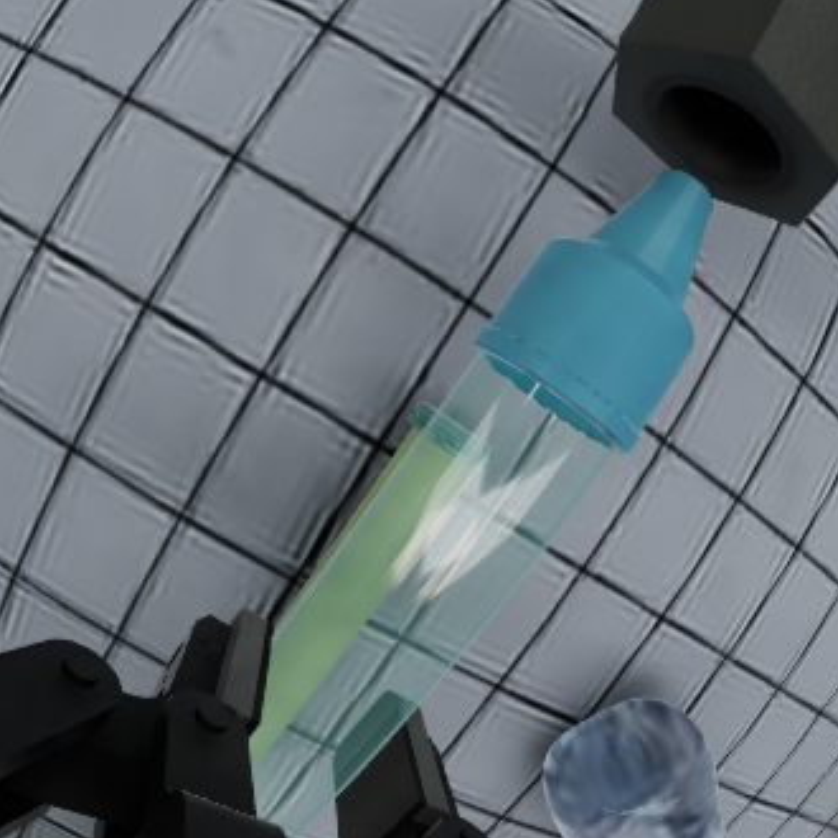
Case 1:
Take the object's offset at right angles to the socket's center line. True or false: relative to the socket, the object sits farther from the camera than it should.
False
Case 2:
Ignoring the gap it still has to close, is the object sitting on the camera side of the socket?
Yes
